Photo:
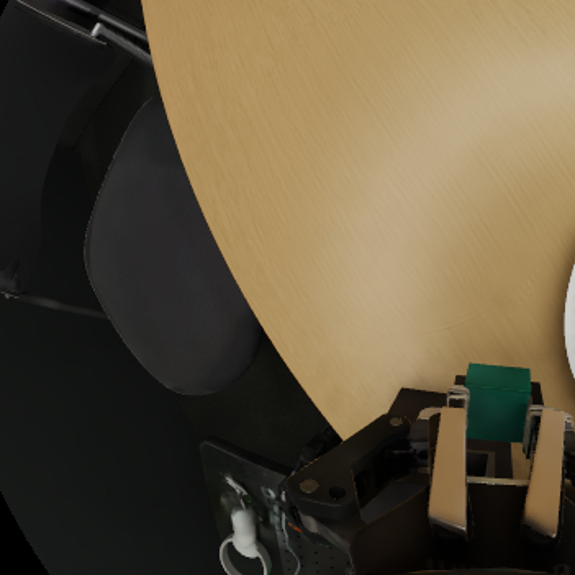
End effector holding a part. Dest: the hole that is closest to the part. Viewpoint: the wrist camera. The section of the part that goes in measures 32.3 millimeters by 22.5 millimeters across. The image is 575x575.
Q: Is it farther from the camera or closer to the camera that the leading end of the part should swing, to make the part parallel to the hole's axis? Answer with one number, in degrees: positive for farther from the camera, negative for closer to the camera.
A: -10
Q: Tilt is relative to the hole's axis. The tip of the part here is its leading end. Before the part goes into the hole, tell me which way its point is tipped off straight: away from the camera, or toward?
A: Away
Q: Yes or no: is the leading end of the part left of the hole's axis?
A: No
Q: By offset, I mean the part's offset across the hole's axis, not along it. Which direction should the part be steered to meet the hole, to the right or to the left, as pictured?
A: It should be steered to the left.
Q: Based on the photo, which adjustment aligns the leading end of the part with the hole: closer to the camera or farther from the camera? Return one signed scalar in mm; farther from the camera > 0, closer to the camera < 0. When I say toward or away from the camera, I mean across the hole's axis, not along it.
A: -3
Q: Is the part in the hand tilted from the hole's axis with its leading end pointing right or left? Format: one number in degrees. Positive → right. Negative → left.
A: 1
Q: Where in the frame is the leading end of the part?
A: (493, 427)
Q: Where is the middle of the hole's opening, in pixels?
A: (458, 462)
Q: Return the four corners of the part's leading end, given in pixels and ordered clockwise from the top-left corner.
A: (465, 412), (522, 418), (523, 443), (460, 438)
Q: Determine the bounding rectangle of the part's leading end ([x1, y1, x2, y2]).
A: [460, 412, 523, 443]
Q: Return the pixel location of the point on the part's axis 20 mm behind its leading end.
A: (496, 398)
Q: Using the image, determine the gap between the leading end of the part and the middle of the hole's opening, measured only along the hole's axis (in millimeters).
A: 24
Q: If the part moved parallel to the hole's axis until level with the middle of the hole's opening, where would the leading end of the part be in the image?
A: (488, 462)
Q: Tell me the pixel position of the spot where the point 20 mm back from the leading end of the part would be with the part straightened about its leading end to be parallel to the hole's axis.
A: (497, 395)
